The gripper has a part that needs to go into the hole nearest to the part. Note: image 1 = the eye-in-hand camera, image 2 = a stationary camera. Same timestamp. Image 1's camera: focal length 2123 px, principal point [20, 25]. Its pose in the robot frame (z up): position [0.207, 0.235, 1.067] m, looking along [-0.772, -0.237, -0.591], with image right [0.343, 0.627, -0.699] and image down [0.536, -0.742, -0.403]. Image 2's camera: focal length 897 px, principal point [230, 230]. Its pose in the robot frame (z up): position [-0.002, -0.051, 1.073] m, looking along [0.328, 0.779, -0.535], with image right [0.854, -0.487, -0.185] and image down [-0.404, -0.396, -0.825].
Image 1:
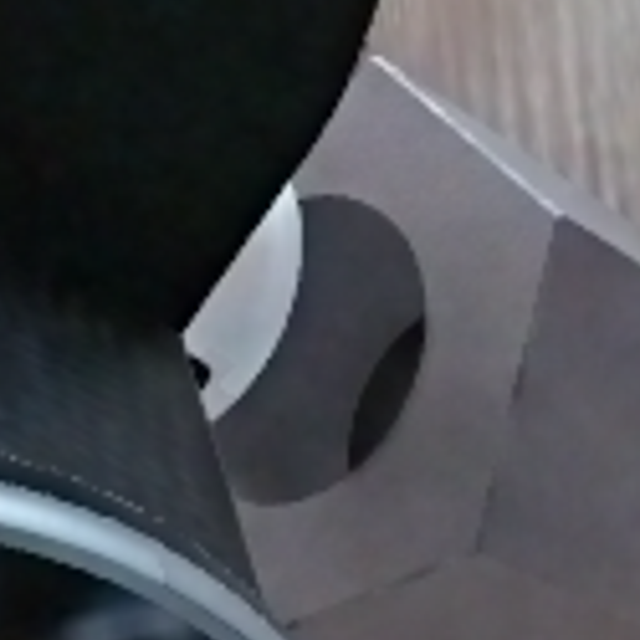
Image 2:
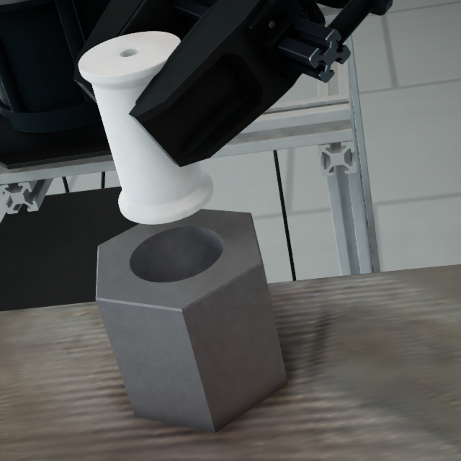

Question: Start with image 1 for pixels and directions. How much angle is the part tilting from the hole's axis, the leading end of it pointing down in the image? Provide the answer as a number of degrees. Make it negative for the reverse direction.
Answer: -1
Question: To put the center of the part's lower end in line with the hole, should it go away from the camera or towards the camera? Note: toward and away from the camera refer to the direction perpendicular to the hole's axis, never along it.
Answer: Away
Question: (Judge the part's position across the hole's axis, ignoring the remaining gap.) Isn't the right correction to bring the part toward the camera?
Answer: No
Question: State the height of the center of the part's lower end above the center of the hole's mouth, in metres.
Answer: 0.0199
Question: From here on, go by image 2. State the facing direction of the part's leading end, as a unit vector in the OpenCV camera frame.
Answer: [0.18, 0.82, 0.55]
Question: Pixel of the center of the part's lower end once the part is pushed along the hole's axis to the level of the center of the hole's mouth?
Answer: [180, 249]
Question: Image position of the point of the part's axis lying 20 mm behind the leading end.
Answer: [152, 141]
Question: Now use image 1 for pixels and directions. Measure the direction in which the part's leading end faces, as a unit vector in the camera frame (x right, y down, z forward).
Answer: [0.71, 0.39, 0.59]
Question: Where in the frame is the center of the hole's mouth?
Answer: [292, 346]
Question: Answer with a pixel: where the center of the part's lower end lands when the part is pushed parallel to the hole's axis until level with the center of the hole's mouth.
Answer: [309, 353]
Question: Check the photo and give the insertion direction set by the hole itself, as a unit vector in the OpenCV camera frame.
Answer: [0.70, 0.40, 0.59]
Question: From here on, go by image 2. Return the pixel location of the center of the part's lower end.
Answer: [167, 197]
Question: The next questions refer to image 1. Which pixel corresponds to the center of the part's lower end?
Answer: [172, 284]
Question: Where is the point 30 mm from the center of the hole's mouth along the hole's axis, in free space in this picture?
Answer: [79, 239]
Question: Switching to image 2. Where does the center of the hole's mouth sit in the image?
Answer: [176, 253]
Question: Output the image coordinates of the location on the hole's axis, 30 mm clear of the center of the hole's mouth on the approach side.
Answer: [155, 173]
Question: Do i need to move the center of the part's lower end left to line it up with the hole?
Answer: Yes
